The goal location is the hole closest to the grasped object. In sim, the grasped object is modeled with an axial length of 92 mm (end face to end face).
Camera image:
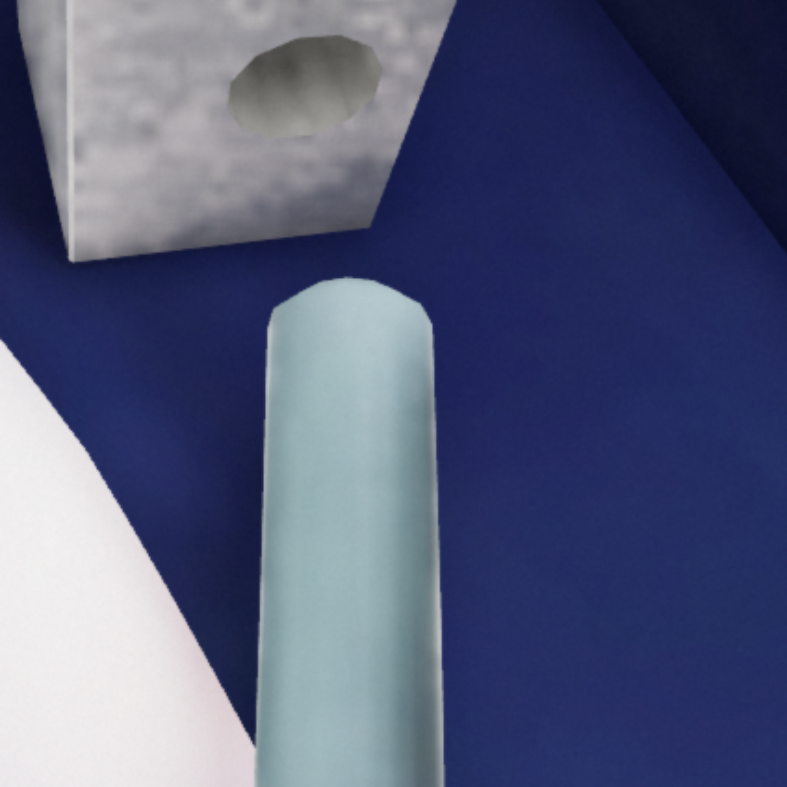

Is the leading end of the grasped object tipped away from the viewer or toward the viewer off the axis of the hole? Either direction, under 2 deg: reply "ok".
Away
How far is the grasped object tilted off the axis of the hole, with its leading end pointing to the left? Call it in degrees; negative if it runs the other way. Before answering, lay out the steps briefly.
Leading end at [350, 305]
30 mm back along its center line: [348, 564]
If it were straight, that would be at [424, 560]
The difference has a component of 74.2 px to the left
At about 9.82 px/mm, that's 74.2 / 9.82 = 7.6 mm
Its rear end leans asin(7.6 / 30) = 15° that way, so its leading end points to the right
Answer: -15
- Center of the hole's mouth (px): [305, 89]
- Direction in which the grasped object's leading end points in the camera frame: [0.00, -0.93, 0.38]
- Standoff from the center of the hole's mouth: 28.4 mm
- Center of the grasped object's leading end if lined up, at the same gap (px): [367, 301]
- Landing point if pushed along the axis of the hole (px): [289, 92]
